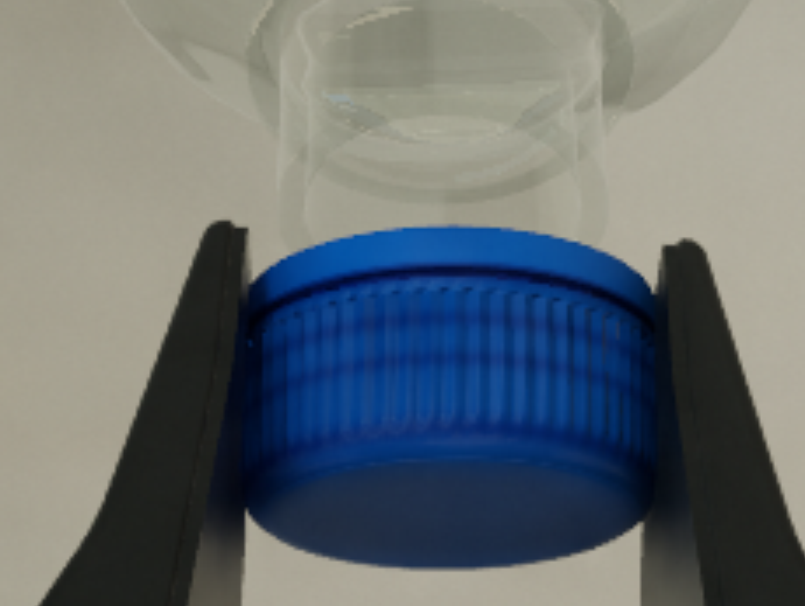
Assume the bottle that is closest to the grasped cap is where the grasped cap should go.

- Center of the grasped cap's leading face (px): [449, 311]
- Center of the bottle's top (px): [443, 215]
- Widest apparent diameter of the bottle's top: 334 px
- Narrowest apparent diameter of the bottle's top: 225 px
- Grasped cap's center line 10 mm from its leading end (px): [450, 434]
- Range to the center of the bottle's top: 18.1 cm
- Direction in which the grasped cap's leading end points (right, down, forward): [-0.03, -0.92, 0.39]
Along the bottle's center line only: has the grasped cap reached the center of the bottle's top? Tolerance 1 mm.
No
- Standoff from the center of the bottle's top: 9.9 mm
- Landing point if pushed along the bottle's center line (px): [448, 216]
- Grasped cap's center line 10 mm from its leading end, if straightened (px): [451, 414]
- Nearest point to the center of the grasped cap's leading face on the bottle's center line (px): [444, 310]
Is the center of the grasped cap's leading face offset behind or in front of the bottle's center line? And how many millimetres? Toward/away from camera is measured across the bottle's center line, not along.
0.1 mm behind
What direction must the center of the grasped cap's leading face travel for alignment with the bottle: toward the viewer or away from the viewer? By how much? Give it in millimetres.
0.1 mm toward
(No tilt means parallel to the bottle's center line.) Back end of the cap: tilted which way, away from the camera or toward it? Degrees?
Away from the camera, 17°
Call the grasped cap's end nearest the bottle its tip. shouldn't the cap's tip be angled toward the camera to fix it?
no
